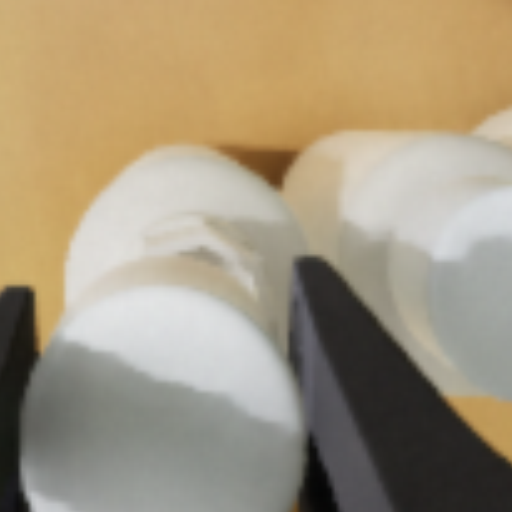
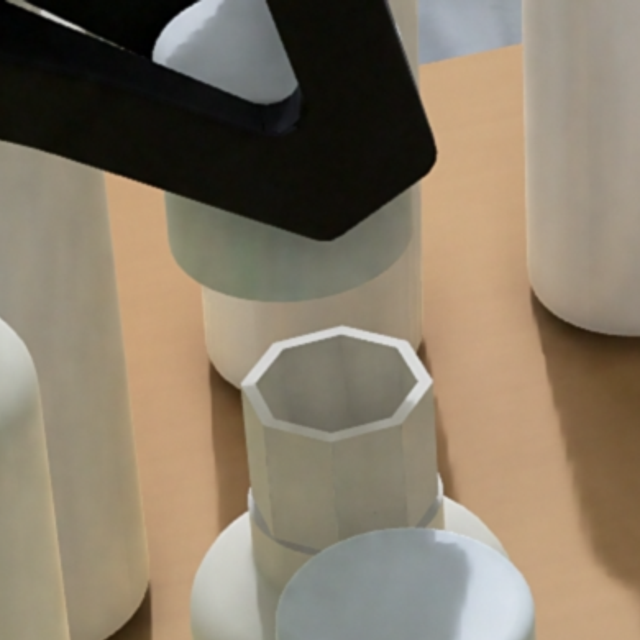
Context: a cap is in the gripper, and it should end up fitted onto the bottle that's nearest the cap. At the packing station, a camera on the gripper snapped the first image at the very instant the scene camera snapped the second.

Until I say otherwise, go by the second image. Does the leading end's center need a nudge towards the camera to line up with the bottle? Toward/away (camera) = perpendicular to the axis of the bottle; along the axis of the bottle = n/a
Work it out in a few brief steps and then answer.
Leading end at (291,233), bottle at (336,382)
Gap along the axis ≈ 17.1 mm
Pushed straight on, it lands at (302,367)
Its miss has a component of 18.1 px away from the camera
Scale that way ≈ 5.69 px/mm
Offset = 18.1 / 5.69 = 3.2 mm
Answer: Yes
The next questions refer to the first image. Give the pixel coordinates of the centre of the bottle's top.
(194,320)
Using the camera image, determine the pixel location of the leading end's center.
(165,382)
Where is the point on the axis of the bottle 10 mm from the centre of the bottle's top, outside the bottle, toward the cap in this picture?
(196,335)
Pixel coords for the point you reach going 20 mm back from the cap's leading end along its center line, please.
(163,432)
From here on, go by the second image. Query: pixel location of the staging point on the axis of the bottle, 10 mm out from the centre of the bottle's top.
(330,305)
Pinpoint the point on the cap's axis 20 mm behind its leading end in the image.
(278,65)
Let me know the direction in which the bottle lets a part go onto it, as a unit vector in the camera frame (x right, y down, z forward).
[0.09, 0.78, 0.62]
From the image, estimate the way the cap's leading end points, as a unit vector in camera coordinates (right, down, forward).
[0.09, 0.78, 0.62]
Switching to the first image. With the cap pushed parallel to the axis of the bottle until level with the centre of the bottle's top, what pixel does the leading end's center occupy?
(166,350)
